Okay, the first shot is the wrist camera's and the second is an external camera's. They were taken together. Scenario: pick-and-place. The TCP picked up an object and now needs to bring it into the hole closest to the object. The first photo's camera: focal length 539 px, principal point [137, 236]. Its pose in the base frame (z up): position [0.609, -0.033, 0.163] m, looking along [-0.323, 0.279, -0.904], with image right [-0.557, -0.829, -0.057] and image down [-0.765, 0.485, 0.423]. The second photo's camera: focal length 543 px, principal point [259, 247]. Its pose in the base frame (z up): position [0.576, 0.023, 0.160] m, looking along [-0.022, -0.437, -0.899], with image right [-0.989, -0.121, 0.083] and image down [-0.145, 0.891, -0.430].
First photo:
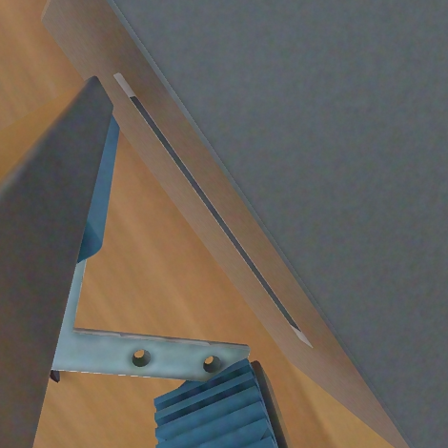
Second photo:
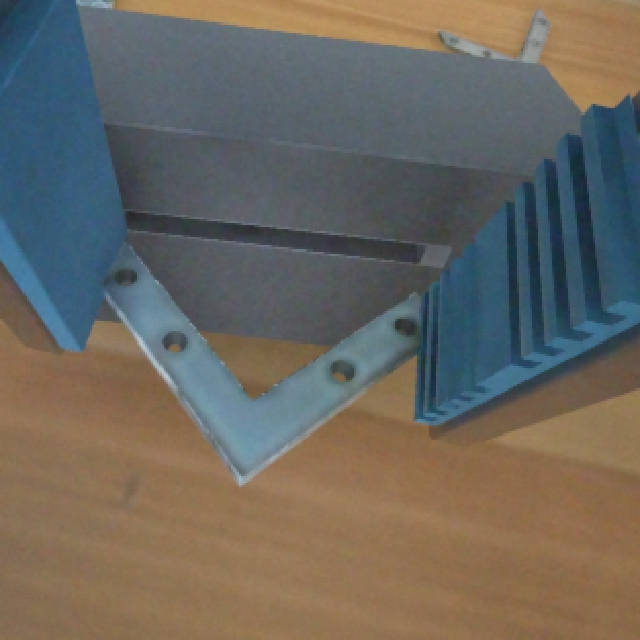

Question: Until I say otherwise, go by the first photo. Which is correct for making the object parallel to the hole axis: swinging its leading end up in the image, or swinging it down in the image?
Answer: Up

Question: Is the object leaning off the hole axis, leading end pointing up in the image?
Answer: No

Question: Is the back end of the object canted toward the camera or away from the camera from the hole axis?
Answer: Away

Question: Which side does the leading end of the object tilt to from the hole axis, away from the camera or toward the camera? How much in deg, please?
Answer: Toward, 2°

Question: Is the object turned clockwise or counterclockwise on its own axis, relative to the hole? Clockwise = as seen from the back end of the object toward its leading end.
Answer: Clockwise
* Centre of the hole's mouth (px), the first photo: [221, 222]
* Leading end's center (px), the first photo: [185, 249]
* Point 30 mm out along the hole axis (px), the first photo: [89, 331]
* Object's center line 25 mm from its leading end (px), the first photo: [69, 332]
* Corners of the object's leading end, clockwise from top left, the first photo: [105, 127], [107, 128], [254, 353], [249, 348]
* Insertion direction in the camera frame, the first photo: [0.77, -0.63, 0.07]
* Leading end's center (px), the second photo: [270, 269]
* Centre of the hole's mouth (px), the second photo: [273, 237]
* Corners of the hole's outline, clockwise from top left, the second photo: [120, 209], [427, 245], [419, 263], [121, 229]
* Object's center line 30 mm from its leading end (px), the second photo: [246, 443]
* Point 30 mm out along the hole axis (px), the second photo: [265, 383]
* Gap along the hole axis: 8 mm
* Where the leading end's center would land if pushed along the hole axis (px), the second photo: [272, 238]
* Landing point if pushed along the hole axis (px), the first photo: [220, 221]
